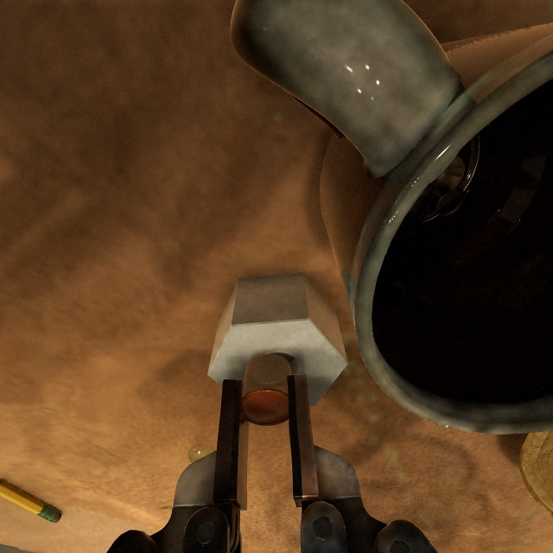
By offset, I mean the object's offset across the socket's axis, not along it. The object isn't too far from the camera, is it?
No, it isn't.

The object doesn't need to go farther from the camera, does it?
Yes, it does.

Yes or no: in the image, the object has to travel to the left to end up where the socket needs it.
No
